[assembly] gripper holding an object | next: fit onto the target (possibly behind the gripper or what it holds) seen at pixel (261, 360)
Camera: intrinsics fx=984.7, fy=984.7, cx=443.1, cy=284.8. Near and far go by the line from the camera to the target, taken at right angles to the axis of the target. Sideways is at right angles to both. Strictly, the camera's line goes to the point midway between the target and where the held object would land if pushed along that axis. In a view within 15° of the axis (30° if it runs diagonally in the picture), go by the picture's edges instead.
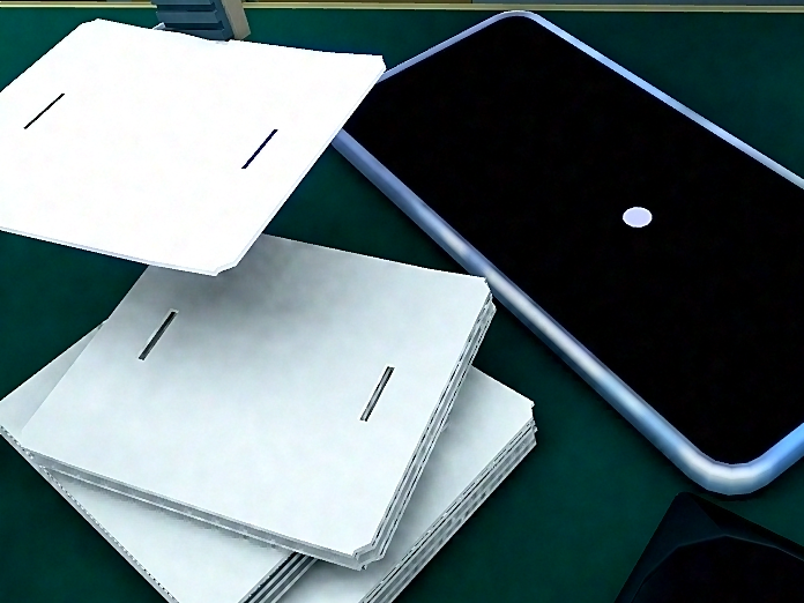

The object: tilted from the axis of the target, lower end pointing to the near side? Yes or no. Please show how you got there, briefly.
If it were straight, the object would be seen about 56° from end-on
It's seen about 58° from end-on
Its top leans 58 - 56 = 2° to the far side, so its lower end points to the near side
So: Yes

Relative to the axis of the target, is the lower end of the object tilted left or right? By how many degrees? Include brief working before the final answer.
Lower end at [148, 131]
10 mm back along its center line: [132, 89]
If it were straight, that would be at [130, 90]
The difference has a component of 2.2 px right
At about 5.37 px/mm, that's 2.2 / 5.37 = 0.4 mm
Its top leans asin(0.4 / 10) = 2° that way, so its lower end points left
So: 2 degrees left

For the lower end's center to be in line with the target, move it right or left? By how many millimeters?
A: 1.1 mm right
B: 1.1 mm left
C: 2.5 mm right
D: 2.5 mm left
C

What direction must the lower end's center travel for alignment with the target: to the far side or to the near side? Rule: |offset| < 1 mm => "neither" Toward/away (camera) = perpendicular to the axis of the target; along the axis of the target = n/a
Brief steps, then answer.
Lower end at [148, 131], target at [261, 360]
Gap along the axis ≈ 36.4 mm
Pushed straight on, it lands at [204, 257]
Its miss has a component of 116.2 px to the far side
Scale that way ≈ 3.31 px/mm
Offset = 116.2 / 3.31 = 35.1 mm
So: Near side
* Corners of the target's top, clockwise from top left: [188, 214], [498, 280], [364, 562], [9, 445]
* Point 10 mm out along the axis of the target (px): [248, 328]
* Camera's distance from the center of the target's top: 20.4 cm
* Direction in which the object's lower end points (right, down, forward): [0.10, 0.71, 0.70]
